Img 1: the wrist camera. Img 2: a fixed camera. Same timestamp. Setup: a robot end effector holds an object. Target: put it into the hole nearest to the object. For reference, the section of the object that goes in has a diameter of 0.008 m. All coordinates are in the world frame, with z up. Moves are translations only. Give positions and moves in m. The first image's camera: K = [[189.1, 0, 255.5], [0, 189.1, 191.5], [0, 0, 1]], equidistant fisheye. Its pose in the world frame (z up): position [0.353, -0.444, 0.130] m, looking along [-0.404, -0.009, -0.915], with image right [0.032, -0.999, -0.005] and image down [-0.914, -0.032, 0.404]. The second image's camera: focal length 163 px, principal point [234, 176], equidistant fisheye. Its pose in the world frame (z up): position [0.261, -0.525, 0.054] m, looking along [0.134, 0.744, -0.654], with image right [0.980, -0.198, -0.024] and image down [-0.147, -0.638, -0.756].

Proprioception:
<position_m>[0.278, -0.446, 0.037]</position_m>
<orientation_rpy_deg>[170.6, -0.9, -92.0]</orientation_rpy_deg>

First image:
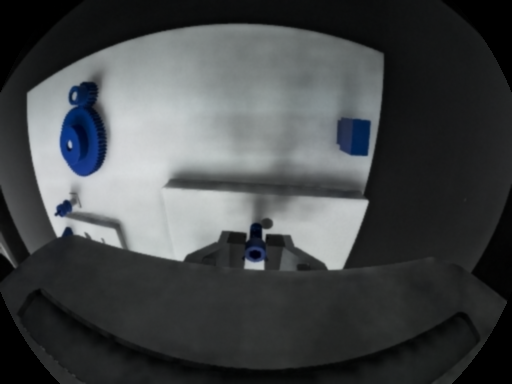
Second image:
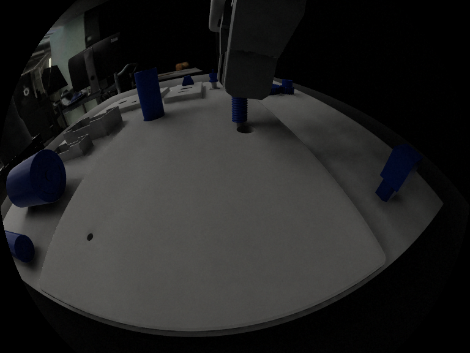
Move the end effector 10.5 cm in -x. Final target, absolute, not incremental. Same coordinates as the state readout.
[0.173, -0.446, 0.037]

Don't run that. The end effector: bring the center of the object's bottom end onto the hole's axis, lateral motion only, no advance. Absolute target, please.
[0.280, -0.453, 0.037]
